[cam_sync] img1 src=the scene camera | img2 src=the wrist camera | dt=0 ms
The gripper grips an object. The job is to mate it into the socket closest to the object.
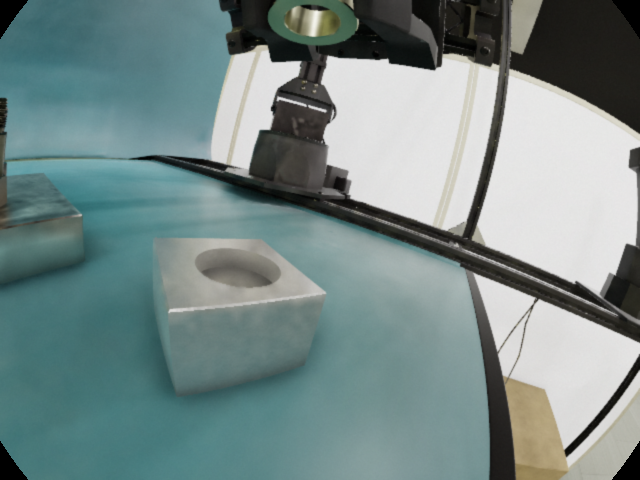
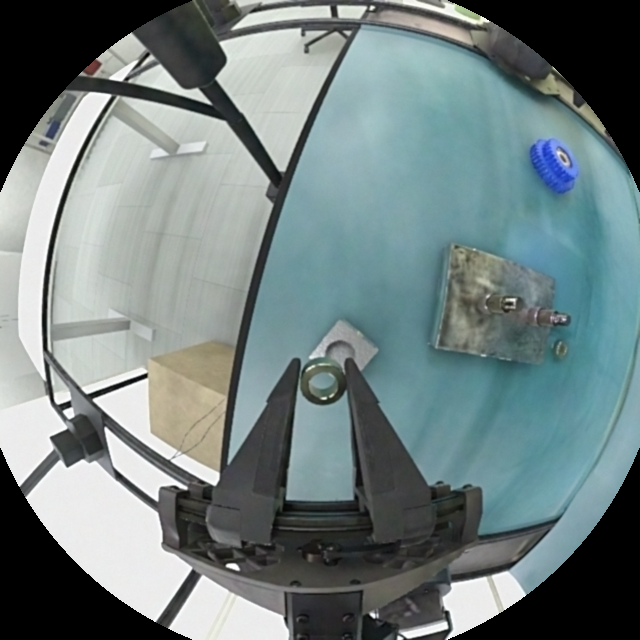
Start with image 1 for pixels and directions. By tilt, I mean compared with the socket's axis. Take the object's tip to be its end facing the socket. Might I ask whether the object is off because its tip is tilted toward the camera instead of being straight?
Yes
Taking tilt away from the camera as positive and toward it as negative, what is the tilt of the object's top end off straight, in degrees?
+9.3°
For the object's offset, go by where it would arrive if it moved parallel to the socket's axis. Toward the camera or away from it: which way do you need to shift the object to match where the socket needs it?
Away
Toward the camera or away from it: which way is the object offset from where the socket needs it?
Toward
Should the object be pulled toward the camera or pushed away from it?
pushed
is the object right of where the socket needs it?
yes
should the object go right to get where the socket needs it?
no
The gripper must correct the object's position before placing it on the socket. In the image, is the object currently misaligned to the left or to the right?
To the right
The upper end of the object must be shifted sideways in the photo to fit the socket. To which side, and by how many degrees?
Right, 6.2°
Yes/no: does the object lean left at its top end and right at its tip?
yes
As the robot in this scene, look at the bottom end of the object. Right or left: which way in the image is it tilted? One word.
right
